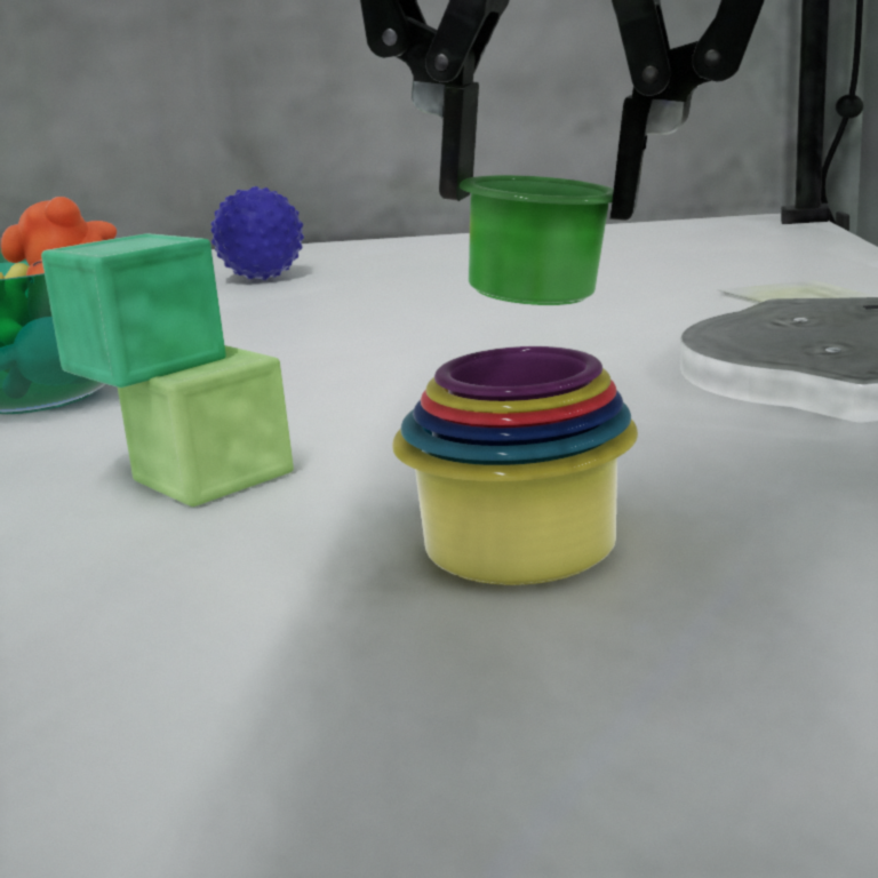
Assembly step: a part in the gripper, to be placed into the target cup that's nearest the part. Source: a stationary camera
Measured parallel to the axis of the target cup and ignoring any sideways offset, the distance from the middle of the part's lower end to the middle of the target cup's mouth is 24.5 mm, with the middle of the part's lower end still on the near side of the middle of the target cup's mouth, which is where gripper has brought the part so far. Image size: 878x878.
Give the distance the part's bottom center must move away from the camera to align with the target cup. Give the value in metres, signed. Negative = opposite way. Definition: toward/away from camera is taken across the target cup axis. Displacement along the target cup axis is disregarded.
-0.008
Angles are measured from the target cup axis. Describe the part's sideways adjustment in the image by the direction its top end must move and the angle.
Left, 8°
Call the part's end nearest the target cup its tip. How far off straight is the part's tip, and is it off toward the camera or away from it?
2°, away from the camera
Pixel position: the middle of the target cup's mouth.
(517, 365)
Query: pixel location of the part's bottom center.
(530, 291)
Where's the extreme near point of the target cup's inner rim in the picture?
(518, 385)
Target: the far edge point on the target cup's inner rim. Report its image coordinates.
(517, 348)
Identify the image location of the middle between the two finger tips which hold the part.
(537, 215)
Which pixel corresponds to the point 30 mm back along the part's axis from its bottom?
(538, 205)
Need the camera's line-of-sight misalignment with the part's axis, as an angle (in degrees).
77 degrees
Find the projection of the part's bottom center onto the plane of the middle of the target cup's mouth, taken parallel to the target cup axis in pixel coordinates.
(534, 359)
